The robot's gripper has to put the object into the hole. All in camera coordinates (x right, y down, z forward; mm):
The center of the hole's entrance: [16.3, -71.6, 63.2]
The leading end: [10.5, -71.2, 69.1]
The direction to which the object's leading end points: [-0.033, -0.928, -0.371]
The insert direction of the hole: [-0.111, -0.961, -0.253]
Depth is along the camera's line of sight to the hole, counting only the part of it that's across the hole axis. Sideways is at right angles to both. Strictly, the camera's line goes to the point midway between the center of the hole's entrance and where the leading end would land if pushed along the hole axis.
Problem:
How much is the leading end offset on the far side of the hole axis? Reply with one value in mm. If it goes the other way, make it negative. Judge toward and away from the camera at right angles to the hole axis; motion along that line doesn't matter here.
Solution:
+4
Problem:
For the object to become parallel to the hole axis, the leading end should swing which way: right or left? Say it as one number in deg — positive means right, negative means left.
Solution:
-6
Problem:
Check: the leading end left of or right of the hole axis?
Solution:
left
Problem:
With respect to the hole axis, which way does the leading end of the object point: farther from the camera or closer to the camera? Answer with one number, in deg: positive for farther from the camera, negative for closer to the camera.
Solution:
-6
